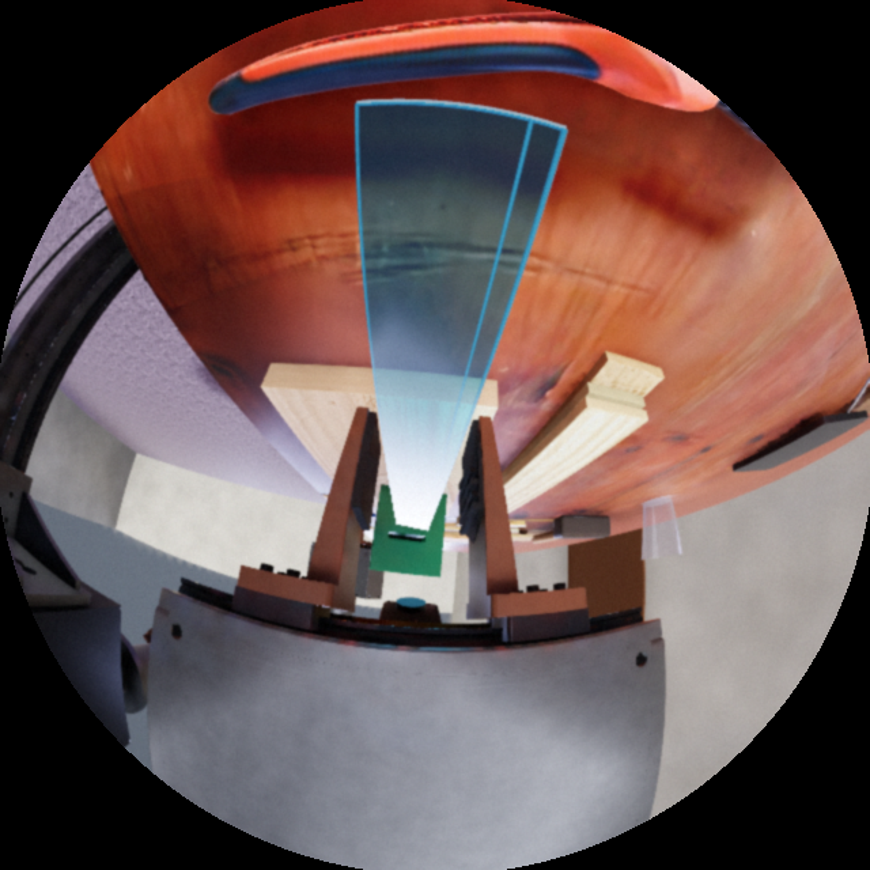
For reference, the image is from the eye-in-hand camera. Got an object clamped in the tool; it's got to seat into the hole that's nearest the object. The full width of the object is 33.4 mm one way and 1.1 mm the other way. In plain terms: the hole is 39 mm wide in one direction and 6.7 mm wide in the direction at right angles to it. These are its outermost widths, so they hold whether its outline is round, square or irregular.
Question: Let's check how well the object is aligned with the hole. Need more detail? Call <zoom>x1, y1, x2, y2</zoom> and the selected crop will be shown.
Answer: <zoom>340, 480, 480, 620</zoom>
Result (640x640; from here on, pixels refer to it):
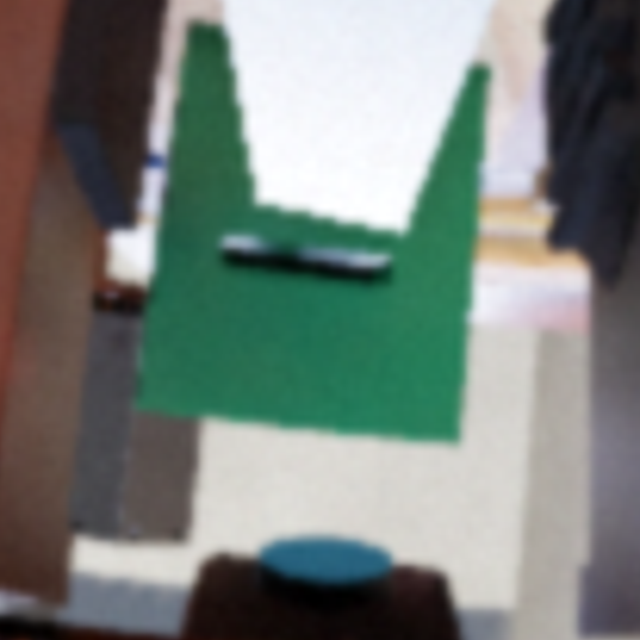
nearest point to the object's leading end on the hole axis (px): (308, 260)
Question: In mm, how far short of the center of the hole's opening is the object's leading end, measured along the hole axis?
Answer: Hard to tell from nearly end-on: roughly 0 to 8 mm. A side view would settle it.
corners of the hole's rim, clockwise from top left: (223, 234), (393, 257), (390, 286), (219, 263)
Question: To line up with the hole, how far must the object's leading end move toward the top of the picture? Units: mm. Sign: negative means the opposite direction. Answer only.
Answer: -10.6
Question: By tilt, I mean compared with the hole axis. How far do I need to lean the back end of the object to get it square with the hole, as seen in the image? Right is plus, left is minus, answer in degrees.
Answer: 8°
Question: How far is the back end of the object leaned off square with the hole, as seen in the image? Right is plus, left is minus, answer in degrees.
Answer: -8°
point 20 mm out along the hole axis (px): (319, 252)
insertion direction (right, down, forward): [-0.22, 0.41, 0.88]
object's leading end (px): (331, 214)
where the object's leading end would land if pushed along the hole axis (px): (329, 216)
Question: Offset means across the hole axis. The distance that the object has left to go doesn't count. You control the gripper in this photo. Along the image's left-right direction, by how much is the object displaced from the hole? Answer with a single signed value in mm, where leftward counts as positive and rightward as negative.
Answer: -4.9 mm
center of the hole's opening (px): (307, 261)
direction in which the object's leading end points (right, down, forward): [-0.09, 0.46, 0.88]
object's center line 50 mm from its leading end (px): (335, 169)
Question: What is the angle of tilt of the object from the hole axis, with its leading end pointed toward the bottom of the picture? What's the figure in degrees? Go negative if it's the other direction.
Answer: 2
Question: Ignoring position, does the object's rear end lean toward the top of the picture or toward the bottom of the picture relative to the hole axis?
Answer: up
